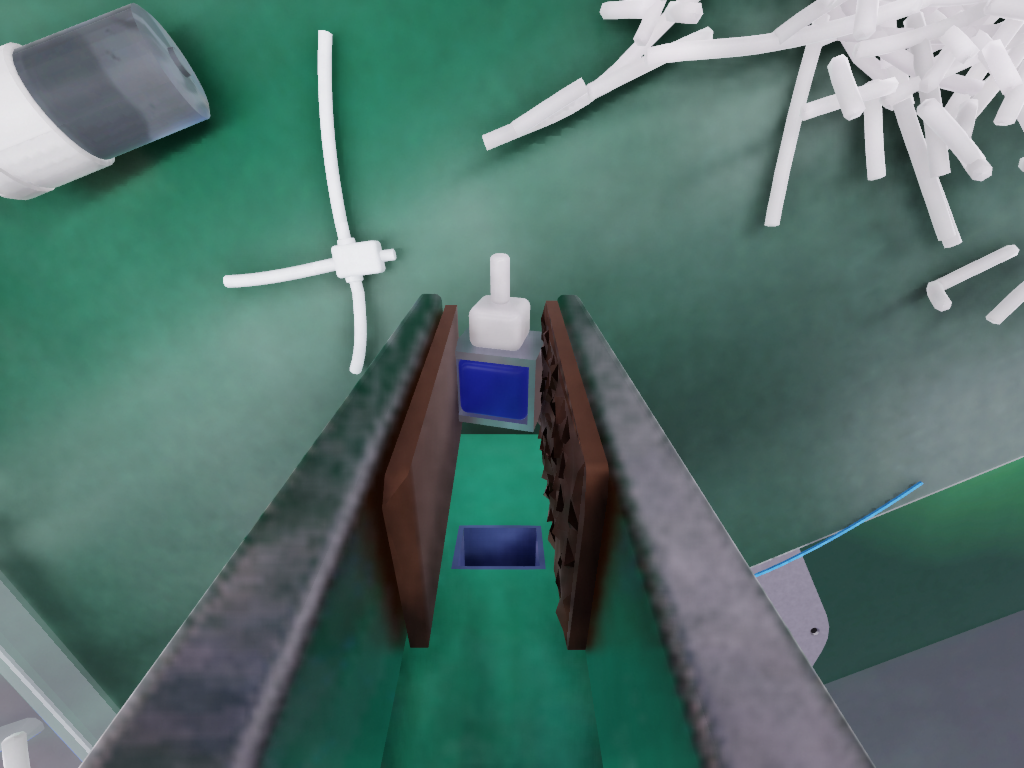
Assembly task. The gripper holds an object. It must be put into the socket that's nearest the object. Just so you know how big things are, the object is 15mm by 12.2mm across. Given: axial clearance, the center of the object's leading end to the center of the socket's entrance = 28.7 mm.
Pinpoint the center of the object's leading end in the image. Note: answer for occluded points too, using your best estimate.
(500, 409)

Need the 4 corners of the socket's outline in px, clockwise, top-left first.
(463, 527), (536, 527), (539, 566), (457, 566)

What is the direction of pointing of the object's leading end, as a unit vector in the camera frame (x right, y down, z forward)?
[-0.01, 0.88, 0.48]

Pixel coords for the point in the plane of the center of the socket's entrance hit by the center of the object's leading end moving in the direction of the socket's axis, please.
(501, 540)

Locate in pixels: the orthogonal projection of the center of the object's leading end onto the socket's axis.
(499, 412)

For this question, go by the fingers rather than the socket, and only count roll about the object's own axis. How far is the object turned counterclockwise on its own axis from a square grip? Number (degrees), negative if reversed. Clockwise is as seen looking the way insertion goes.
-14.5

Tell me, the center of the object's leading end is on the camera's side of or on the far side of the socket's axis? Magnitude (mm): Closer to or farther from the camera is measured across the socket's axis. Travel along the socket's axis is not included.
far side, 1.8 mm

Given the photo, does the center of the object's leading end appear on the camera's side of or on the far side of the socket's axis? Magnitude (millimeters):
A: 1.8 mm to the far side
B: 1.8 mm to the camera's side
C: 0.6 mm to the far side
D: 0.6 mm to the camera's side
A

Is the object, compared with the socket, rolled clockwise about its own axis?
yes

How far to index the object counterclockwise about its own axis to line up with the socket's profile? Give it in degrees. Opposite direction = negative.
14.0

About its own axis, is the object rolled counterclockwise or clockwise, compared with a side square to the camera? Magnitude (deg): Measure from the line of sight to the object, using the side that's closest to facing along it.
clockwise, 15.3°

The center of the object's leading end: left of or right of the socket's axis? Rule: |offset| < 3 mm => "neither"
neither

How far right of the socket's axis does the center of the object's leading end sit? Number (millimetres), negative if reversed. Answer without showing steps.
0.4

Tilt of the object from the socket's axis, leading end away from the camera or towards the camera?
away

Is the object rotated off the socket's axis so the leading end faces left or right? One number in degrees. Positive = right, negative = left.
0.3
